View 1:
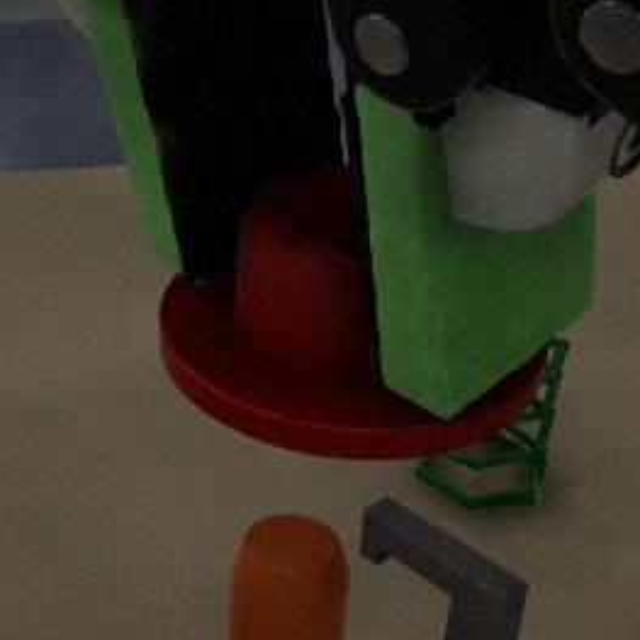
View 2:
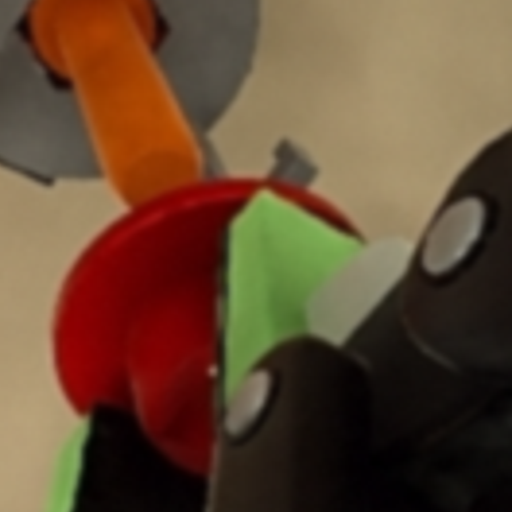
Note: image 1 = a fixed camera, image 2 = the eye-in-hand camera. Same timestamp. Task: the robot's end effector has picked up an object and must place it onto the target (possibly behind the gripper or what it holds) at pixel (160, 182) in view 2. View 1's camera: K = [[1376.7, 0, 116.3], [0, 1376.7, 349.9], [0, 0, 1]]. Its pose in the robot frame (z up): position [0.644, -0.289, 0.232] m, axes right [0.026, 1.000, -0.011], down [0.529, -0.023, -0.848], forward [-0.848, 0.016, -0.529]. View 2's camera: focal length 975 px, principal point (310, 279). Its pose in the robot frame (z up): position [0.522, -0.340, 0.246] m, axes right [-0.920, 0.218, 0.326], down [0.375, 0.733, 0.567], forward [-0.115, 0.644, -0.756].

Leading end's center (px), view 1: (348, 345)
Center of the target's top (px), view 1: (291, 542)
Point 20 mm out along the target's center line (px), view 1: (301, 399)
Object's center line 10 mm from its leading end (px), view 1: (355, 263)
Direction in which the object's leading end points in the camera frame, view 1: [0.02, 0.83, 0.56]
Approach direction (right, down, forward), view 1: [0.01, 0.85, 0.53]
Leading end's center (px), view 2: (220, 319)
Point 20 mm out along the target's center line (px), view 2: (194, 262)
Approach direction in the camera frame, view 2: [-0.33, -0.57, 0.76]
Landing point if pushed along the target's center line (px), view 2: (172, 207)
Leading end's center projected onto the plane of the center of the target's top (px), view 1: (330, 540)
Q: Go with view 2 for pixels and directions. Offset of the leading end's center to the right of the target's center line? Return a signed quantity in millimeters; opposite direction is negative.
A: 0
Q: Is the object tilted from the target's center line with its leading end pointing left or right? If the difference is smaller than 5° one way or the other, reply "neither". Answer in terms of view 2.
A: neither
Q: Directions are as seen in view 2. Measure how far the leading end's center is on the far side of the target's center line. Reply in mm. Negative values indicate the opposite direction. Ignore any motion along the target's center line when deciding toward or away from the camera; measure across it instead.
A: 5
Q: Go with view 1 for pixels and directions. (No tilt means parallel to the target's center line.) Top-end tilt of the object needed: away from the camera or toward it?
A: The top end needs tilting 2° away from the camera.
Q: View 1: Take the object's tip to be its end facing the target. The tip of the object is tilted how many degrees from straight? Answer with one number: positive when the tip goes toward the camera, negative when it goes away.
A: -2°
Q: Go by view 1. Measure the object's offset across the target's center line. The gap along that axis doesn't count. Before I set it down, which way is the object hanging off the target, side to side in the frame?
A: Right
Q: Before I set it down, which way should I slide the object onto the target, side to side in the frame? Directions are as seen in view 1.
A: Left
